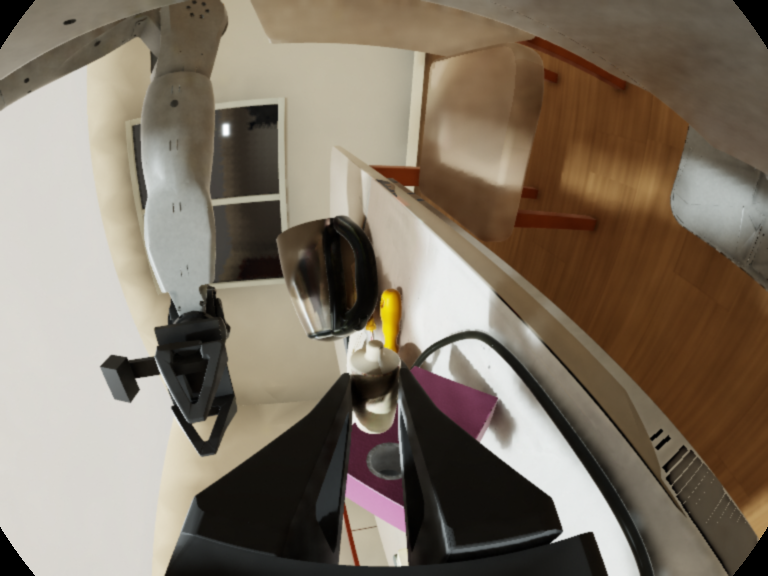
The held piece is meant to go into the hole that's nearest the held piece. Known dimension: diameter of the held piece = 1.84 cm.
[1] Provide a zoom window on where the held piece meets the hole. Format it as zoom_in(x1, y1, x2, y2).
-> zoom_in(240, 300, 500, 560)
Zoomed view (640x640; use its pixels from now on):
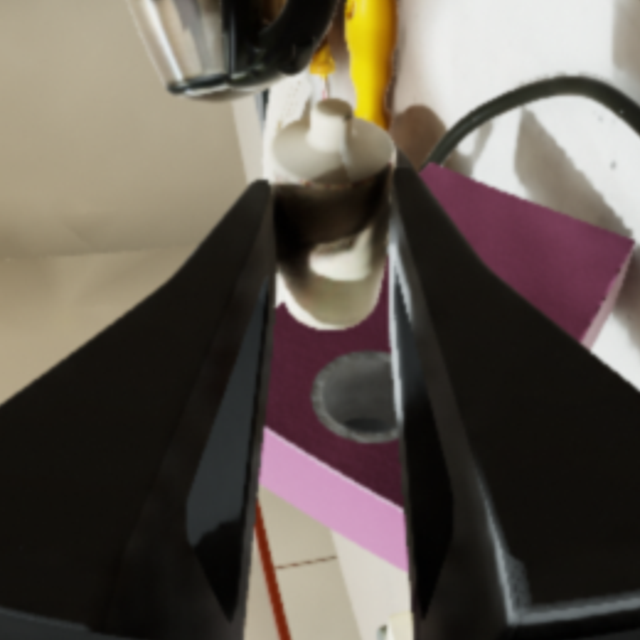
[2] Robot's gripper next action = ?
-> Shift the held piece 8 mm right and 4 mm to the far side. Then guide it straight in.
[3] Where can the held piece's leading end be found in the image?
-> (330, 297)
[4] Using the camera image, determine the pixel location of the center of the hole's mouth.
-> (370, 394)
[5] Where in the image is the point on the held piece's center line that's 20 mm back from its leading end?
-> (331, 209)
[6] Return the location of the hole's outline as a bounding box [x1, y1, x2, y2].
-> [322, 358, 418, 433]
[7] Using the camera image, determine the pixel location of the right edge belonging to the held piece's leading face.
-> (377, 299)
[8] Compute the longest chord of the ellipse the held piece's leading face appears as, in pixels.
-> 95 px
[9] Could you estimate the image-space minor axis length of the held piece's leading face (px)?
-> 68 px
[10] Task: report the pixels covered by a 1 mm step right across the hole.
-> 5.0
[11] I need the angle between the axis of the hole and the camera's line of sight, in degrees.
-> 35°
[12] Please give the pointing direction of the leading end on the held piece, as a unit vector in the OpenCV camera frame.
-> [-0.03, 0.92, 0.39]
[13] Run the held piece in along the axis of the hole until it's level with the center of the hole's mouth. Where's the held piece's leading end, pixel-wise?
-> (329, 407)
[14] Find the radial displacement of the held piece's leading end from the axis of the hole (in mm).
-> 9 mm
